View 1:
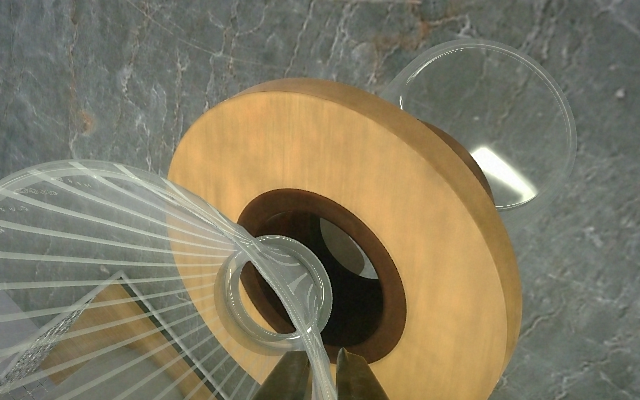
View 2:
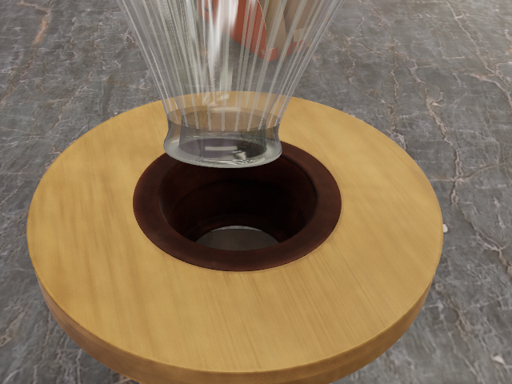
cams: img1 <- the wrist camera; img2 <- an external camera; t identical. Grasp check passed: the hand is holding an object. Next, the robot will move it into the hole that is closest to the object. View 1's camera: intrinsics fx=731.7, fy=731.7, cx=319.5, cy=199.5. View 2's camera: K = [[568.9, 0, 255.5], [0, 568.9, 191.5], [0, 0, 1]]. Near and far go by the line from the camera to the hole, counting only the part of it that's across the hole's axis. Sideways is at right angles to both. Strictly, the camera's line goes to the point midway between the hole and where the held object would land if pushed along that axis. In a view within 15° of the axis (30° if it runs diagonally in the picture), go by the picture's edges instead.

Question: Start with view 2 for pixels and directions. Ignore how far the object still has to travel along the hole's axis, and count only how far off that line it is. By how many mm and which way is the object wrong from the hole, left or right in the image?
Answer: 4.4 mm left

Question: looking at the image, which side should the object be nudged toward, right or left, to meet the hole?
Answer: right

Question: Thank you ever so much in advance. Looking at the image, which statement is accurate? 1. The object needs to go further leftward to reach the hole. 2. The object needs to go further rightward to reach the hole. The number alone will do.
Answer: 2

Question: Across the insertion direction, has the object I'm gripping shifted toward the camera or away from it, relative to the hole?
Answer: It has shifted away from the camera.

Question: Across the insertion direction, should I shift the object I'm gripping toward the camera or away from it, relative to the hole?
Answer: I should shift it toward the camera.

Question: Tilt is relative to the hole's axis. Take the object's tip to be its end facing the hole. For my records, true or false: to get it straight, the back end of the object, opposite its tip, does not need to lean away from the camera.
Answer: True

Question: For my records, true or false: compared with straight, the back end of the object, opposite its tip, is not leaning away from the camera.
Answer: False

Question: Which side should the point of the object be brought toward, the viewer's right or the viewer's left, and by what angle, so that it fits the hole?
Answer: The viewer's right, 2°

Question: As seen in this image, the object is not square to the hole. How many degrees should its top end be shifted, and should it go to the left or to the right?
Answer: 2 degrees, to the left
